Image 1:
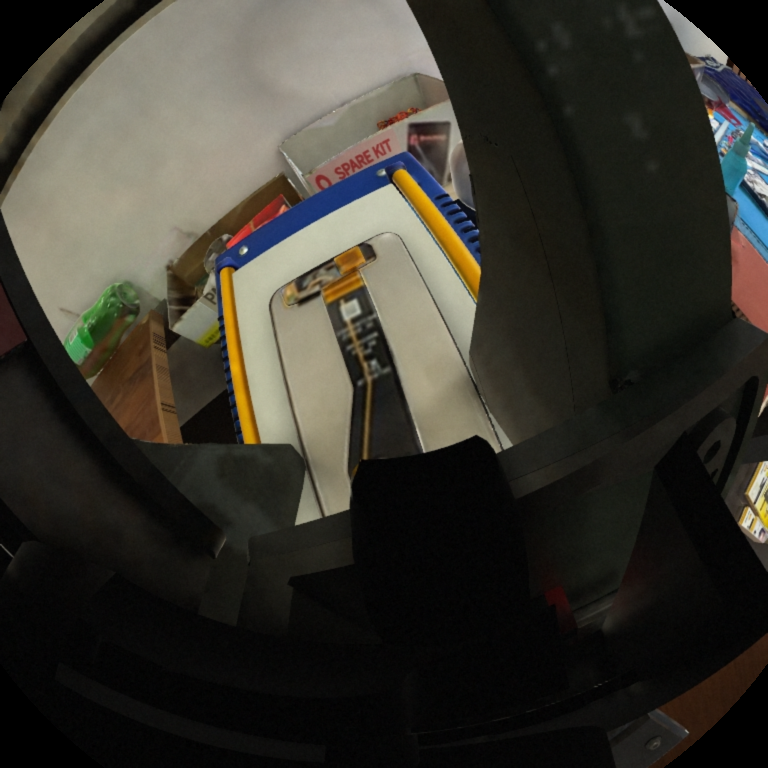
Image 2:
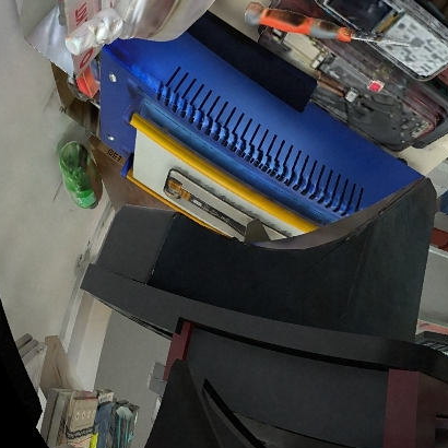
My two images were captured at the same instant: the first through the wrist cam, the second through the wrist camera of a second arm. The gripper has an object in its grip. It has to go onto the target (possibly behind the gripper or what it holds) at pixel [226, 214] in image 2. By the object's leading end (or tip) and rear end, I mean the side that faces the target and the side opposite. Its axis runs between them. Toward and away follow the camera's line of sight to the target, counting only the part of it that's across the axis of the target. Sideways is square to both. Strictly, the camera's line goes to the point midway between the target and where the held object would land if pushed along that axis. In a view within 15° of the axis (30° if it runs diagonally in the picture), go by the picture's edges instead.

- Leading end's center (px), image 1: [380, 412]
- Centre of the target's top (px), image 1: [365, 382]
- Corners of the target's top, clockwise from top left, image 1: [229, 271], [397, 177], [605, 568], [330, 655]
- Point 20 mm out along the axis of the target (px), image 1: [347, 367]
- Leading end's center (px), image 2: [239, 224]
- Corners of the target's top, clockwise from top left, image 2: [134, 124], [346, 250], [299, 271], [129, 175]
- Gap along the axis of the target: 3.0 mm
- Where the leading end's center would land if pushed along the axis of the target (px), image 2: [240, 221]
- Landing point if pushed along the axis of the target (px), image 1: [382, 414]

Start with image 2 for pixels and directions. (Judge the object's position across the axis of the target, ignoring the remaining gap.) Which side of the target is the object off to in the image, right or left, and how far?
Right, 15.2 mm

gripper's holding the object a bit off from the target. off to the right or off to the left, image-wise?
to the right

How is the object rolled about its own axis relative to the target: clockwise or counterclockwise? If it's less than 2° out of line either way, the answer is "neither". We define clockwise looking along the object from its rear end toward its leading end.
neither

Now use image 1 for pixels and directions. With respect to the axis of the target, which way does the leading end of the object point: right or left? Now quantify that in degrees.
1° right

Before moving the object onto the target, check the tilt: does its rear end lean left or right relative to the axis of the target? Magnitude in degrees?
1° left

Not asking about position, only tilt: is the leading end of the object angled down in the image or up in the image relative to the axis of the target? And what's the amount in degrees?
0°
